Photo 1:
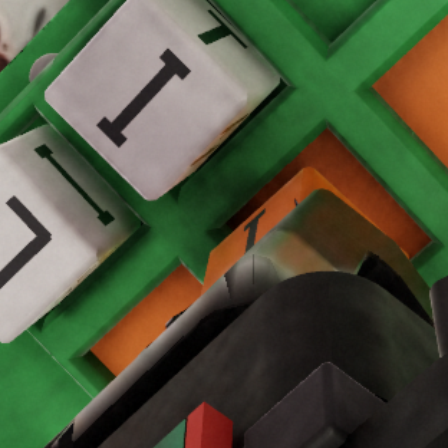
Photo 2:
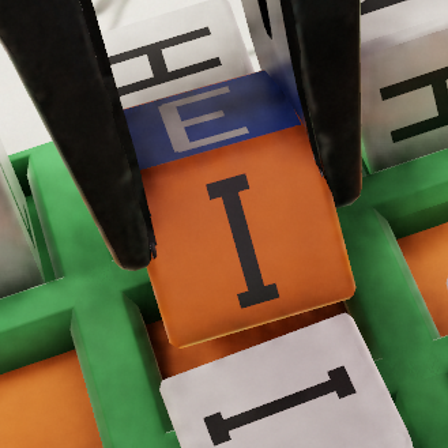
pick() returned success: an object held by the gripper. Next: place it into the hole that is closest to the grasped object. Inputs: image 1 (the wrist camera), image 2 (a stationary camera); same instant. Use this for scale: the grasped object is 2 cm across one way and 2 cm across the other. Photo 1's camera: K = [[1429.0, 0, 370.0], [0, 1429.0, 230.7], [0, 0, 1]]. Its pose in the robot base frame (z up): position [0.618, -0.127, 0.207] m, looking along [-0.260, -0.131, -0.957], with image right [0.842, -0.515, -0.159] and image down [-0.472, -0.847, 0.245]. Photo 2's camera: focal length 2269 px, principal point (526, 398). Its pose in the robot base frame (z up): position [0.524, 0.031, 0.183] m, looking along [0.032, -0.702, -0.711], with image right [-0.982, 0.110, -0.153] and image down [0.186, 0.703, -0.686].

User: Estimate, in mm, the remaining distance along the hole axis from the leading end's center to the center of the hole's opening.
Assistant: 4.3 mm
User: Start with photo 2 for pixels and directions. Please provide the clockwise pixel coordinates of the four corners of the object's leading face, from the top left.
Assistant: (149, 277), (324, 226), (360, 300), (173, 355)
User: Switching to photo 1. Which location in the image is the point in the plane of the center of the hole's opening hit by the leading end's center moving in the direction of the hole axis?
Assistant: (316, 246)
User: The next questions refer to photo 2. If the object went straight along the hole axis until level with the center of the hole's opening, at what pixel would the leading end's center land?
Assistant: (261, 316)
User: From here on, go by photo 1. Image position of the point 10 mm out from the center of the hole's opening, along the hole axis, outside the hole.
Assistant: (308, 257)
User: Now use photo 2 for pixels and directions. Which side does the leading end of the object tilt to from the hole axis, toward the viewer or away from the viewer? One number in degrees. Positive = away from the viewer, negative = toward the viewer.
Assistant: -15
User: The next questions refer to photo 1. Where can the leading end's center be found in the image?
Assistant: (309, 254)
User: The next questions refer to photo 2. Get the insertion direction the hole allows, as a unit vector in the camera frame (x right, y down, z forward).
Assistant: [0.15, 0.69, 0.71]
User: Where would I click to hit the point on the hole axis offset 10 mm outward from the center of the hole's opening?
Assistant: (225, 255)
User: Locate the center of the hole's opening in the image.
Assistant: (248, 322)
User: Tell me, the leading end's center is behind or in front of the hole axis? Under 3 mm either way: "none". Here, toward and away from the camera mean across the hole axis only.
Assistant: none
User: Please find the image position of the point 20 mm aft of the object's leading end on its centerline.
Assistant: (203, 118)
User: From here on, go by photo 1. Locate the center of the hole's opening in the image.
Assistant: (322, 238)
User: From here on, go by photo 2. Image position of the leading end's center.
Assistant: (251, 288)
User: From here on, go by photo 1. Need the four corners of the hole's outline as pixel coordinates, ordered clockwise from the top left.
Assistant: (206, 231), (324, 120), (441, 246), (320, 351)
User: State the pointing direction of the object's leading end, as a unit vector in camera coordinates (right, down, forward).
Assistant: [0.01, -0.46, 0.89]
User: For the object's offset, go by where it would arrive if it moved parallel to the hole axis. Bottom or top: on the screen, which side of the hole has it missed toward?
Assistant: bottom
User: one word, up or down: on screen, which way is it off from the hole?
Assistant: down
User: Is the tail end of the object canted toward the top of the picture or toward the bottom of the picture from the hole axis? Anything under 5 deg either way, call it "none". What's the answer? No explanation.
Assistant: Down
